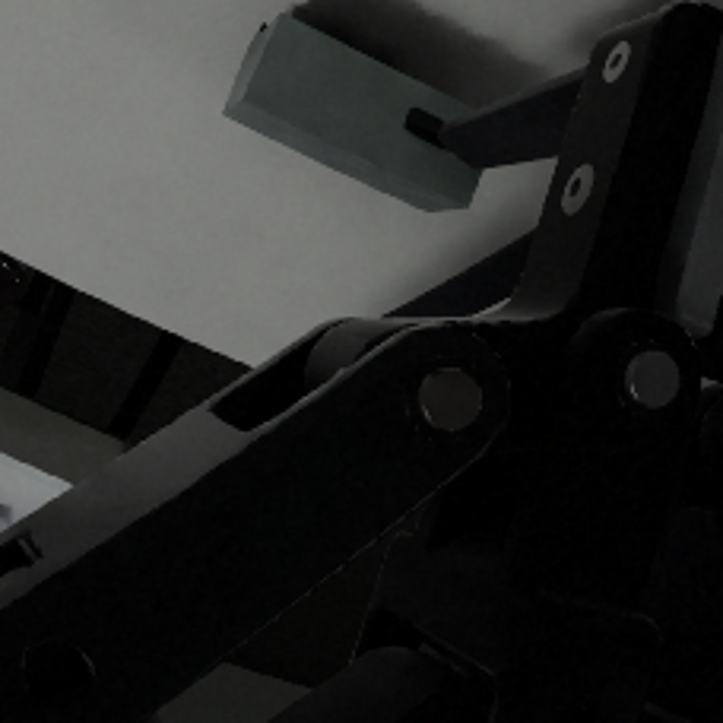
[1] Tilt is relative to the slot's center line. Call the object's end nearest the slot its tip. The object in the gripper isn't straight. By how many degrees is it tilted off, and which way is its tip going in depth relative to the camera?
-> 5°, tip toward the camera

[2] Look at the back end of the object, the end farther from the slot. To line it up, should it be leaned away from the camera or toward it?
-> Toward it

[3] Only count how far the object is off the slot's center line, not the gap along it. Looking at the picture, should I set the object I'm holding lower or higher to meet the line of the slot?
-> higher

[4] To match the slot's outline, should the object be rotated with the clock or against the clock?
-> against

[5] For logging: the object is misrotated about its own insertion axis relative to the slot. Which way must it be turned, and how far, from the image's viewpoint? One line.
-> counterclockwise 15 degrees
